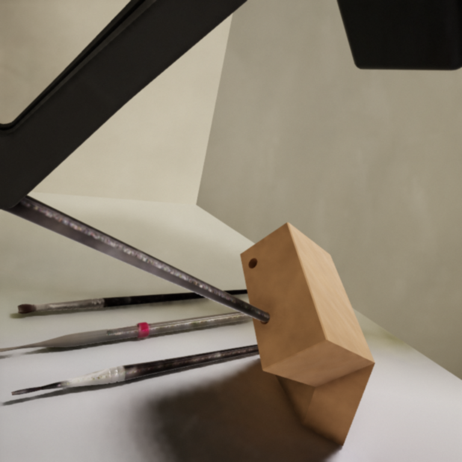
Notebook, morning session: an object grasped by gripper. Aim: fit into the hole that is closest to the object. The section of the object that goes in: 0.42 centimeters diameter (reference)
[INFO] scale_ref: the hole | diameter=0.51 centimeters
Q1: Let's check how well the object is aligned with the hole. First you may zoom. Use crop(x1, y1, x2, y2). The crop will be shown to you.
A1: crop(210, 270, 310, 370)
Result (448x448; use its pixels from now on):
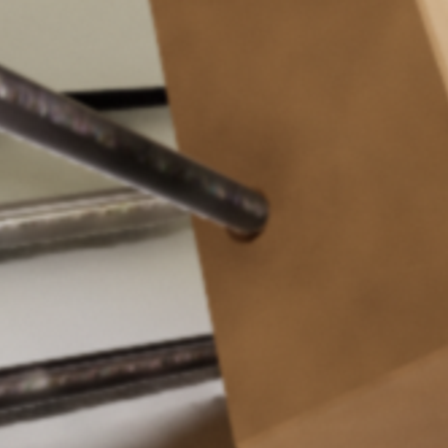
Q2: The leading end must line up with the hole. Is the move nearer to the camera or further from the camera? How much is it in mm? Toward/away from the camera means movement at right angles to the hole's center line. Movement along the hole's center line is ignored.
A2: 7 mm further
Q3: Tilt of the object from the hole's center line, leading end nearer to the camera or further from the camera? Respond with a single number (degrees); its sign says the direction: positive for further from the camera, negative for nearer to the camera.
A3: 1
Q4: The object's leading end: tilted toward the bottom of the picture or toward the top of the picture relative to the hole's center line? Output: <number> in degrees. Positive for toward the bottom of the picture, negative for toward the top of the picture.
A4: 0
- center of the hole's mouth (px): [246, 215]
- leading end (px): [260, 217]
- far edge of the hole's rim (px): [227, 206]
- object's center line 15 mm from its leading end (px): [147, 164]
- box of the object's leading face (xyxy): [243, 196, 277, 238]
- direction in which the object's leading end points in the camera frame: [0.66, 0.43, 0.62]
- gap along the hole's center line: 6 mm
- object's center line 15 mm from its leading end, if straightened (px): [144, 163]
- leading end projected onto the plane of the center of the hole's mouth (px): [301, 236]
